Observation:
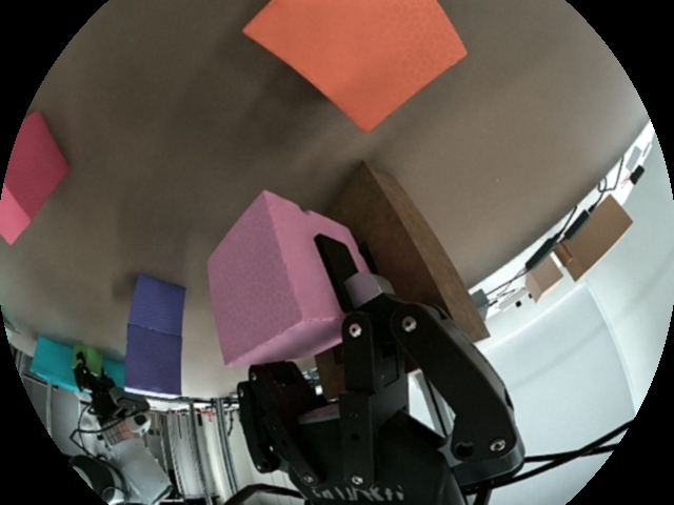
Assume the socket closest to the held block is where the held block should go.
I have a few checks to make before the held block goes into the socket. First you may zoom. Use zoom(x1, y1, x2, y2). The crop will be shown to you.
zoom(190, 170, 510, 490)
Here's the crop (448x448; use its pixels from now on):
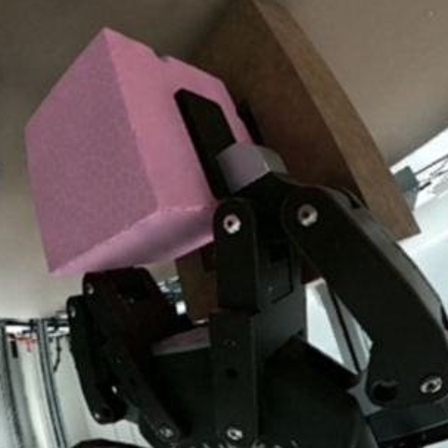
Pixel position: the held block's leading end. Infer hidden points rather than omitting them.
(197,172)
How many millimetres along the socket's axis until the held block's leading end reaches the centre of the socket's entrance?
13.4 mm
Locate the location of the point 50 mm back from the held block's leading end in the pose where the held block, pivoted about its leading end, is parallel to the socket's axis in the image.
(84,159)
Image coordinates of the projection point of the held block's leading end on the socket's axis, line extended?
(200,188)
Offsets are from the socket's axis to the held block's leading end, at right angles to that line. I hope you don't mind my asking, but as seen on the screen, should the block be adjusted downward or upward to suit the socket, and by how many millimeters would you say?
Downward, 6.8 mm
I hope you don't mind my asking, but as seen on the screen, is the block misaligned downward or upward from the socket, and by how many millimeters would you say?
Upward, 6.8 mm
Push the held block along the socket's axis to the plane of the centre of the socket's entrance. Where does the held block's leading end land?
(221,175)
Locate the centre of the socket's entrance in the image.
(225,190)
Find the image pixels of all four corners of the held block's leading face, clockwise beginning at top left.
(136,149), (222,79), (285,203), (174,259)
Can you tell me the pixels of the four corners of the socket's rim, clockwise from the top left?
(245,96), (296,223), (205,274), (179,167)
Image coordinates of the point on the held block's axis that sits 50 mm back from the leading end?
(104,164)
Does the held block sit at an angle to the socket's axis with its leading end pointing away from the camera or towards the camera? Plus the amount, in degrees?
Away, 19.2°
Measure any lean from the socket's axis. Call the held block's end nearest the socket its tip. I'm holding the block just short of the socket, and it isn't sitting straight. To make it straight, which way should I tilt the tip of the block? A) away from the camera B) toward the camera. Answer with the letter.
B
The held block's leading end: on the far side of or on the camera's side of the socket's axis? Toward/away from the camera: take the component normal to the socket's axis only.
Far side
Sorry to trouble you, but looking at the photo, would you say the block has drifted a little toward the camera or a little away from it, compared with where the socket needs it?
away
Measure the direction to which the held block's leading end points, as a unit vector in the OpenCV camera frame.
[0.58, 0.18, 0.79]
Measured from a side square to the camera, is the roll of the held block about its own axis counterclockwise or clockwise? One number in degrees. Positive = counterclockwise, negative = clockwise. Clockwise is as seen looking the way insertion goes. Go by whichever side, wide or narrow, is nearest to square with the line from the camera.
+31.6
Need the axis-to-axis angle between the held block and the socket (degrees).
19.2°
